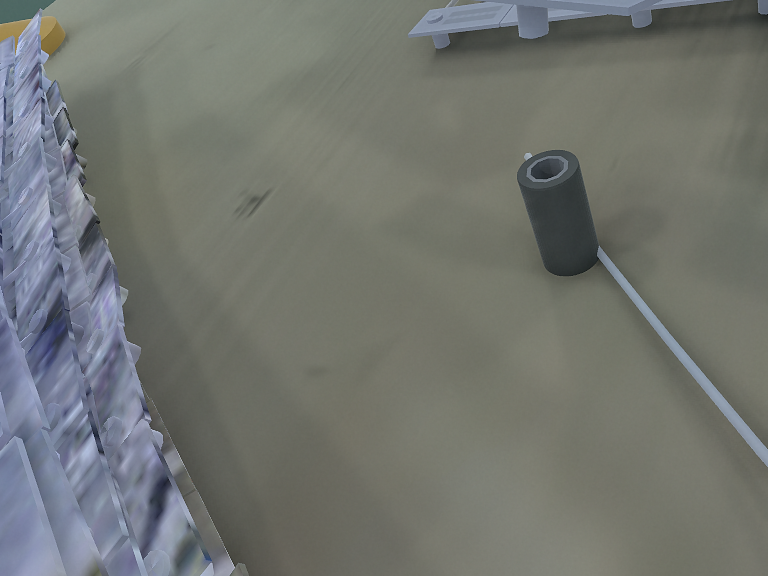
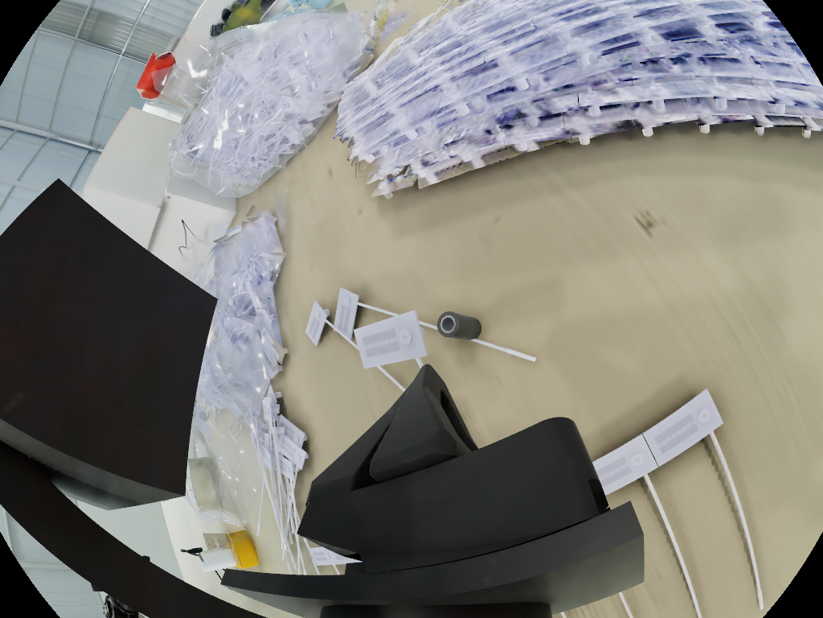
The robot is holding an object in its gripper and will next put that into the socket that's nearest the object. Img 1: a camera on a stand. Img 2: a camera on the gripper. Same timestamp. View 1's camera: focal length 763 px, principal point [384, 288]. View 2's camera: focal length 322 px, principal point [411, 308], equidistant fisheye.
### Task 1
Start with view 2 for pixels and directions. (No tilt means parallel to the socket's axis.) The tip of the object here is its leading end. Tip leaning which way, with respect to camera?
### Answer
Away from the camera.
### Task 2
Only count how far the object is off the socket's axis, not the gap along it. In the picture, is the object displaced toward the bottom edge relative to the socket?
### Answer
Yes
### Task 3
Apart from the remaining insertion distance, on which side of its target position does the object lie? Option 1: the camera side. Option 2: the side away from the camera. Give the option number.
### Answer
1
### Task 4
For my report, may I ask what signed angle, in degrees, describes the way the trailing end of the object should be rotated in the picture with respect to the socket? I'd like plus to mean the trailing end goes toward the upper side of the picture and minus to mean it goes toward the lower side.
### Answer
+13.4°
